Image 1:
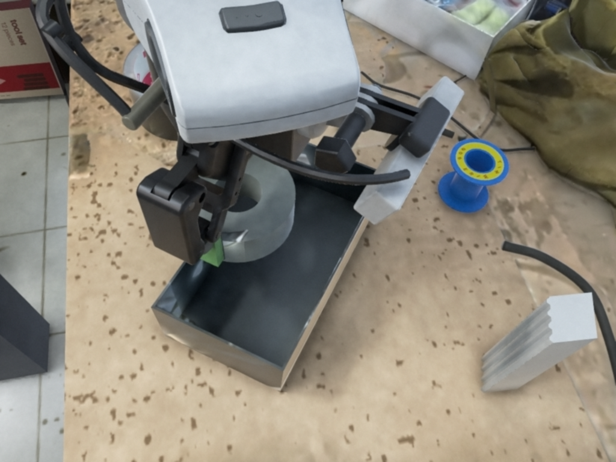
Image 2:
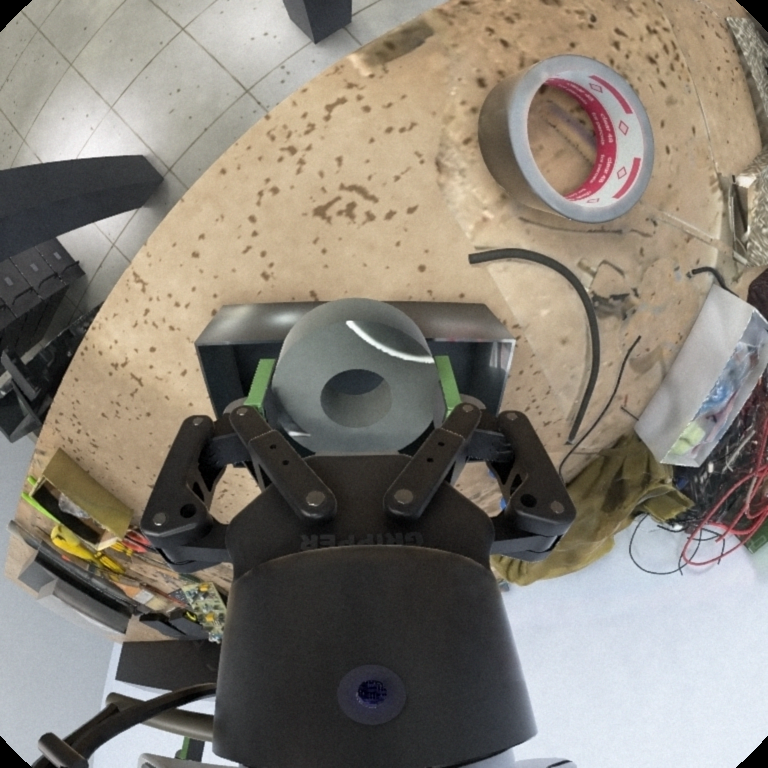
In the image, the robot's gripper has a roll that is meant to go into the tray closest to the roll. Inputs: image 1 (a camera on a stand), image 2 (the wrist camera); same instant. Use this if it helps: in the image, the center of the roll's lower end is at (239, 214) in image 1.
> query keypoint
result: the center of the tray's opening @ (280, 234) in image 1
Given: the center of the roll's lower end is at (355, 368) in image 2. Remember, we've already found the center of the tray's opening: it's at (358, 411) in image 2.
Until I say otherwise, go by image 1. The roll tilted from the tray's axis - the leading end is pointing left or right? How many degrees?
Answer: Left, 0.2°
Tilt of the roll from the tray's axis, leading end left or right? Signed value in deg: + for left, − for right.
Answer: 0.2
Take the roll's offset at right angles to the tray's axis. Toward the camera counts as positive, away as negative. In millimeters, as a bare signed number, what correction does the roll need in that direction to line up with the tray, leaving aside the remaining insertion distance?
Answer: 15
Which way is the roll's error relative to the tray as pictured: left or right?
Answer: Left
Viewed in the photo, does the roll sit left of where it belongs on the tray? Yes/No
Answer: Yes
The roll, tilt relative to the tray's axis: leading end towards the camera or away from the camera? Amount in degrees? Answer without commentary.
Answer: Towards, 0.3°
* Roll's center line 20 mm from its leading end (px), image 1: (238, 198)
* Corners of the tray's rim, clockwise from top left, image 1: (279, 131), (384, 174), (281, 371), (154, 306)
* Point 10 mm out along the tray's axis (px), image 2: (359, 422)
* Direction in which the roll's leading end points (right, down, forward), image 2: [-0.09, -0.55, 0.83]
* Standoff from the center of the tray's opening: 5 mm
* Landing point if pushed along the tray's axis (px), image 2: (354, 363)
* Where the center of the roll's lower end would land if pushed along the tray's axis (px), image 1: (239, 218)
